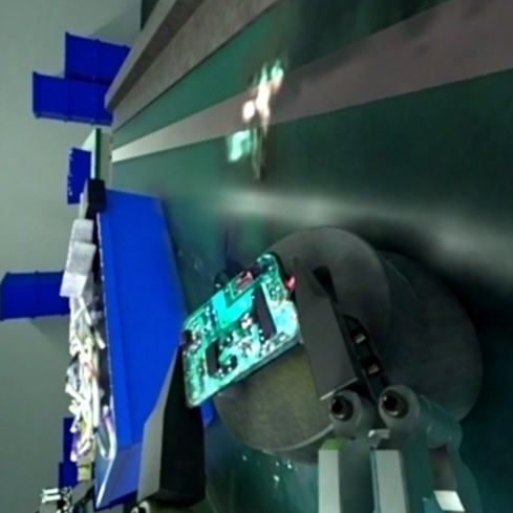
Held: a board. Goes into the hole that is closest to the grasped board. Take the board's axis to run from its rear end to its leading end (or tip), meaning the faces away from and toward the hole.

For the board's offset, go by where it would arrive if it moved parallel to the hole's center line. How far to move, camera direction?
1.9 mm away from the camera.
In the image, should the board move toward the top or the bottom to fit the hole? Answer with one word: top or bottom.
top
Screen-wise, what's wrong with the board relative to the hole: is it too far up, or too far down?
It's too far down on the screen.
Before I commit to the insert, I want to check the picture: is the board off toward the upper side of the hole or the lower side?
It's off toward the lower side in the picture.
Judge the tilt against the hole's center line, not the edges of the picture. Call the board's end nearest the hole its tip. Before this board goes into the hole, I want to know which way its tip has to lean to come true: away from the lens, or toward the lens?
Toward the lens
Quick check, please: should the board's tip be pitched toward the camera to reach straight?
Yes
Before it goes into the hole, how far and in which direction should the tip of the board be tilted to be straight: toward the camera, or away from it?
5.7° toward the camera
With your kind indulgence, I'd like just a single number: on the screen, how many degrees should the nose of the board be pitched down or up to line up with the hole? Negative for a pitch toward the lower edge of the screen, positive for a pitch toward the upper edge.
-4.1°
